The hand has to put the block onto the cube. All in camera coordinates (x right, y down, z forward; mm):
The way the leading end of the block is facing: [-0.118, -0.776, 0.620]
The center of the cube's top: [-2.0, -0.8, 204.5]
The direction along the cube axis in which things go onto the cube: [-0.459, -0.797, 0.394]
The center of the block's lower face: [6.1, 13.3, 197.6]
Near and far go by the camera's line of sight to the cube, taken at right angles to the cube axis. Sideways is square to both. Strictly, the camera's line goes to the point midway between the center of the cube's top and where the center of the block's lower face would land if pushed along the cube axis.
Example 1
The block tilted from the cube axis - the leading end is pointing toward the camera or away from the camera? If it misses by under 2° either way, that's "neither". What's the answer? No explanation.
Away

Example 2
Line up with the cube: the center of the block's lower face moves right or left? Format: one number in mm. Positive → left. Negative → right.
0

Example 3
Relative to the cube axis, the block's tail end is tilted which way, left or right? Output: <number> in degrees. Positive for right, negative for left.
-17
